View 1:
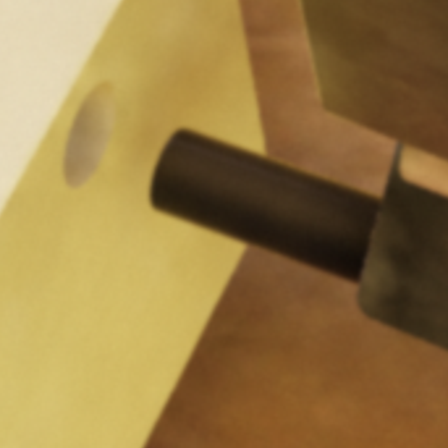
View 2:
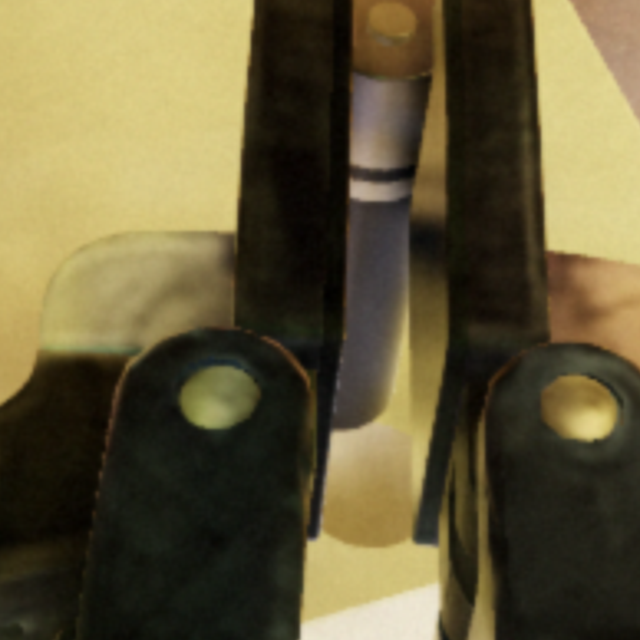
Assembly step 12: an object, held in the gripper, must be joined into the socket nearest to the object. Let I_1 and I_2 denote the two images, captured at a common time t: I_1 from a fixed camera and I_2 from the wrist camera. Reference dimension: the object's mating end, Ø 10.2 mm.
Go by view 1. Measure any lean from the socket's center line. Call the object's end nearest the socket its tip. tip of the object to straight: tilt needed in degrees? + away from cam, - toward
+2°
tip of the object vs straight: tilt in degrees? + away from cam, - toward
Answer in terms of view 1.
-2°
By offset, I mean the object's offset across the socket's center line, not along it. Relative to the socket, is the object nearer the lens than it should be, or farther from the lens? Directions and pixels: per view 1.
Farther
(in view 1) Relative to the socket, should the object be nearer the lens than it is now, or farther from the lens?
Nearer
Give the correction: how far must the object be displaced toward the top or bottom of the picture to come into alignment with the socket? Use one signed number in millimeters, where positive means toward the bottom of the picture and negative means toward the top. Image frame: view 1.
-0.7 mm
